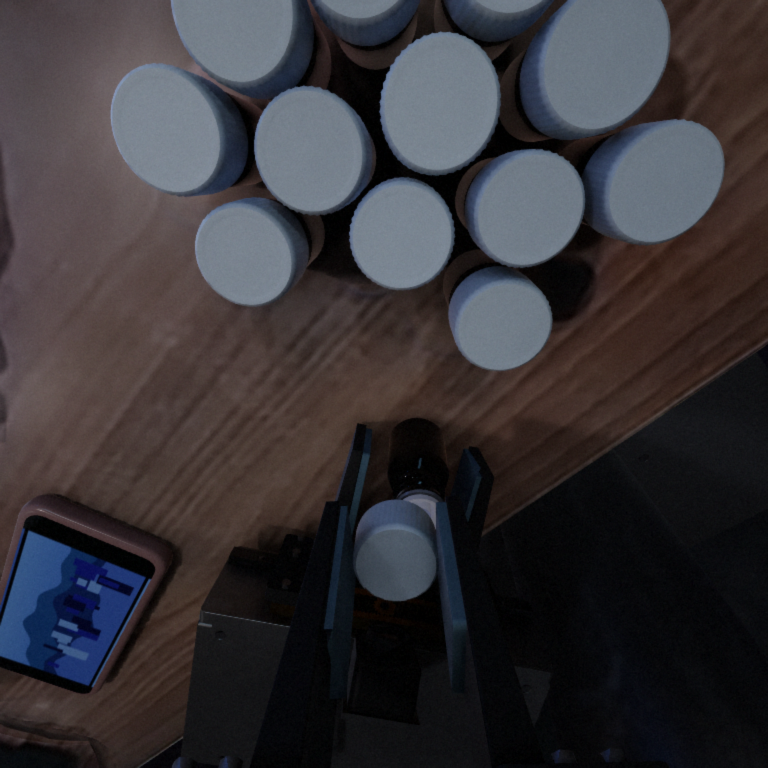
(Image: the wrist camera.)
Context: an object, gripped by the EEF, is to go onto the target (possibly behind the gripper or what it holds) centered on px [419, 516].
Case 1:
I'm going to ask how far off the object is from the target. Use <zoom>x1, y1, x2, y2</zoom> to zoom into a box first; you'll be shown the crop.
<zoom>340, 490, 490, 640</zoom>
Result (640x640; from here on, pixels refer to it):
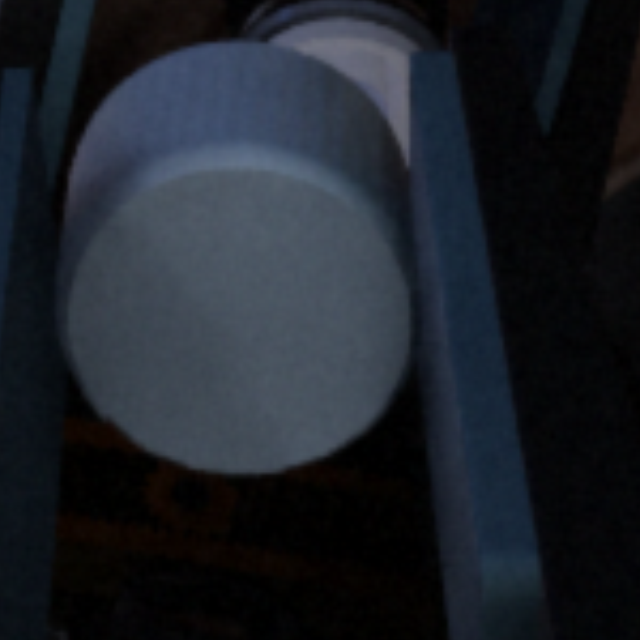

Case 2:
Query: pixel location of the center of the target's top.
(341, 114)

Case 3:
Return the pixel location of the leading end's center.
(239, 196)

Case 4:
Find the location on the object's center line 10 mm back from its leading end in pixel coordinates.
(239, 272)

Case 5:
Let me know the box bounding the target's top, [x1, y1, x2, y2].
[240, 37, 442, 187]

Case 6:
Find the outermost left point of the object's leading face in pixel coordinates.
(69, 196)

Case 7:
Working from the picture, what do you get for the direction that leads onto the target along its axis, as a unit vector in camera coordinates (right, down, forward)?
[0.04, -0.46, 0.89]

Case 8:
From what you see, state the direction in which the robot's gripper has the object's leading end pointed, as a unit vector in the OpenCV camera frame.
[0.03, -0.21, 0.98]

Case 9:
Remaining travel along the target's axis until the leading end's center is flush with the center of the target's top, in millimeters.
9.1 mm

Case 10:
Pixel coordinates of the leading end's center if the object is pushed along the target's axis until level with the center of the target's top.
(241, 112)

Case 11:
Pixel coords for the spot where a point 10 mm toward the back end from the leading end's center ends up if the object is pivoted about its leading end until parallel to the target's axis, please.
(237, 300)

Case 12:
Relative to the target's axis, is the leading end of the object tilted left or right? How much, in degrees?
1° left

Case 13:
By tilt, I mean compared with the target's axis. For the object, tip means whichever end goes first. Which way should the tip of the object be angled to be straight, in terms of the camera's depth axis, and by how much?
Toward the camera, 15°
